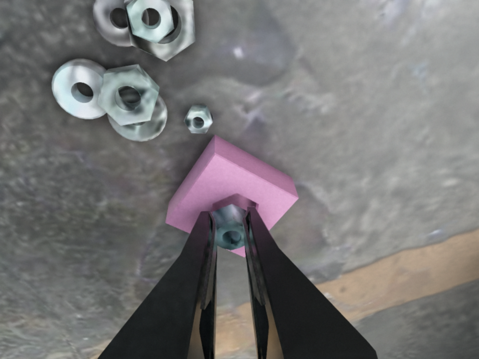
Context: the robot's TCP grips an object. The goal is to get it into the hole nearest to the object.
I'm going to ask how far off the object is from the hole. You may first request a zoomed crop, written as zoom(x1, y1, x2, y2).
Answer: zoom(160, 140, 280, 260)
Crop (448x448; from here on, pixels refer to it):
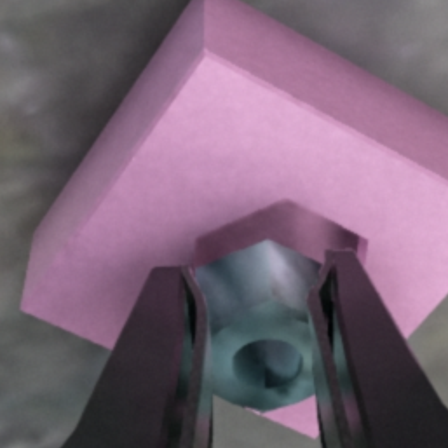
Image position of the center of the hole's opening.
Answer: (278, 278)
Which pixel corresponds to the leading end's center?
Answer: (263, 293)
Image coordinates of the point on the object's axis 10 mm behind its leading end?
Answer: (267, 357)
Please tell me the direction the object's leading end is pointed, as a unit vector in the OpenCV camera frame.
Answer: [-0.06, -0.62, 0.78]
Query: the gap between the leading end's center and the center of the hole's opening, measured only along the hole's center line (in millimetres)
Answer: 3
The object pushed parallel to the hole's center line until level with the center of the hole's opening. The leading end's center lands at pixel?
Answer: (262, 278)
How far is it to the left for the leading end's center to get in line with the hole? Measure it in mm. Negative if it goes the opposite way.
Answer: -2
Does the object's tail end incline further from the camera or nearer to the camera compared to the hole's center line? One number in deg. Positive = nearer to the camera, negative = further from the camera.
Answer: -5
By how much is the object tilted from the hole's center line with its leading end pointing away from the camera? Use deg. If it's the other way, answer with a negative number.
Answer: -5
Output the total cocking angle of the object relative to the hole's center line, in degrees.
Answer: 5
